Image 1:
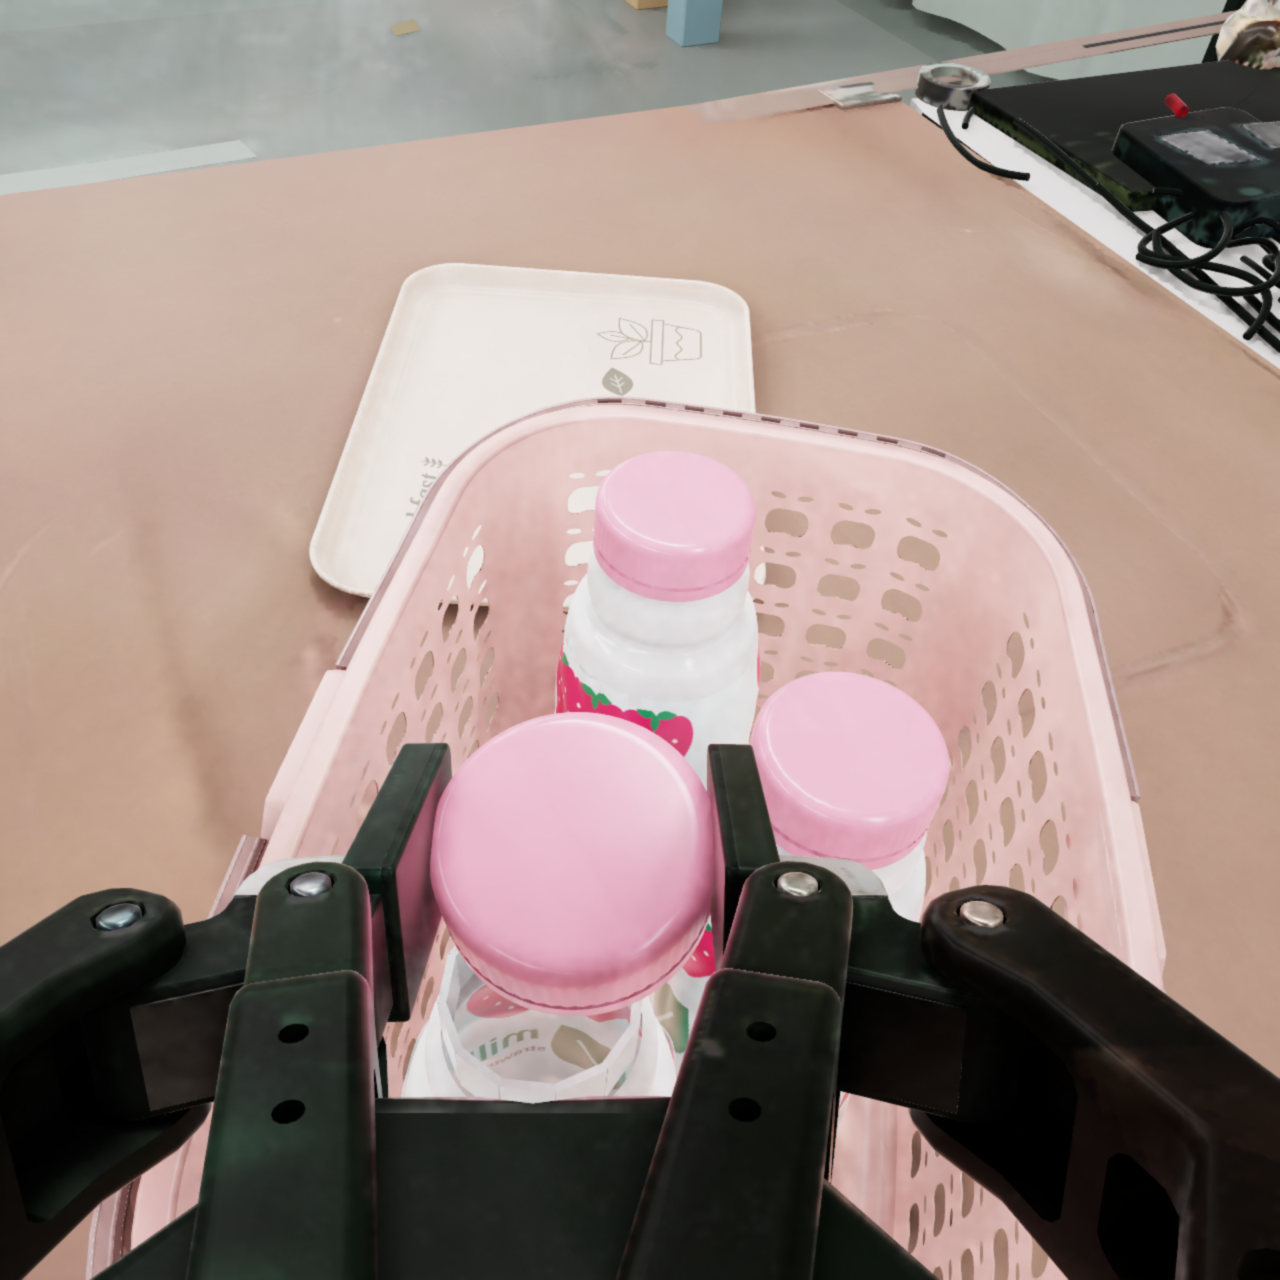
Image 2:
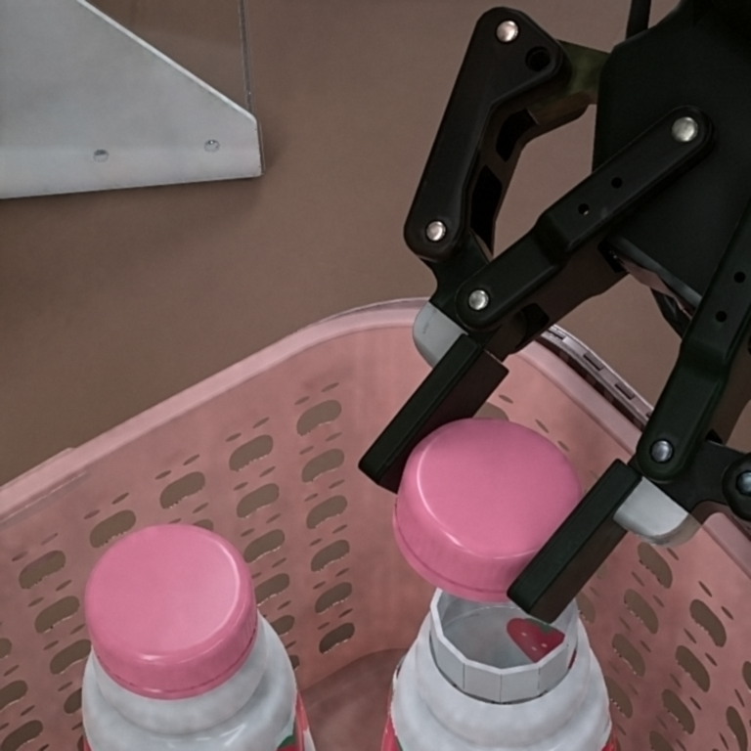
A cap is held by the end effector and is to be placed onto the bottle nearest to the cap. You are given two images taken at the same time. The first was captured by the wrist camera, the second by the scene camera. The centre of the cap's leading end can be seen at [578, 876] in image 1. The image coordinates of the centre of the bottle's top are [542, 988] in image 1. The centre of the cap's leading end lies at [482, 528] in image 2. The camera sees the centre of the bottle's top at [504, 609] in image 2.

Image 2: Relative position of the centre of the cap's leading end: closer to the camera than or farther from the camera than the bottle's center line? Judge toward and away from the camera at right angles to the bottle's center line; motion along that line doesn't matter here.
farther
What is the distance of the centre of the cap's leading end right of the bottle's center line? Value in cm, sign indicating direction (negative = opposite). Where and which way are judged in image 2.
-0.6
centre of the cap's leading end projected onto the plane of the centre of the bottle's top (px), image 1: [575, 974]
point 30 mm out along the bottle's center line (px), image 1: [540, 897]
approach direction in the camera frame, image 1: [-0.06, 0.68, 0.73]
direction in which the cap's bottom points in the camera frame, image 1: [0.00, 0.54, 0.84]
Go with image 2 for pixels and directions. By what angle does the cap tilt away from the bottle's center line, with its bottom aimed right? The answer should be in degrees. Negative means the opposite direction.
-9
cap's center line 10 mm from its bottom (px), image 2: [490, 500]
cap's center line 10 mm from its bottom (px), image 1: [575, 851]
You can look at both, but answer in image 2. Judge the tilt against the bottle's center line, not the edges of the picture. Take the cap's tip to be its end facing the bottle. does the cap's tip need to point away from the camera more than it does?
yes
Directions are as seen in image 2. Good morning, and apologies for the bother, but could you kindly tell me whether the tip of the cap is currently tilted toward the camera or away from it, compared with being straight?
Toward
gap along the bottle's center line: 3.2 cm
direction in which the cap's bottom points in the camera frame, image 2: [-0.14, 0.65, 0.74]
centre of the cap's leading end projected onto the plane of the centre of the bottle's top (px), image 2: [480, 602]
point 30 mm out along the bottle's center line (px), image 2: [507, 540]
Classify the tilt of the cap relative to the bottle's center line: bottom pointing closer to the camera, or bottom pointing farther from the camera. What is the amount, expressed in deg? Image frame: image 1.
10 degrees farther
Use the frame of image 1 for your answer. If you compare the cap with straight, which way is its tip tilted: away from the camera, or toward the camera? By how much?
Away from the camera, 10 degrees
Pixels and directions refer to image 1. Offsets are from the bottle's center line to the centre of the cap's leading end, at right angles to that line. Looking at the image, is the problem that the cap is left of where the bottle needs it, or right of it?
It's right of it.
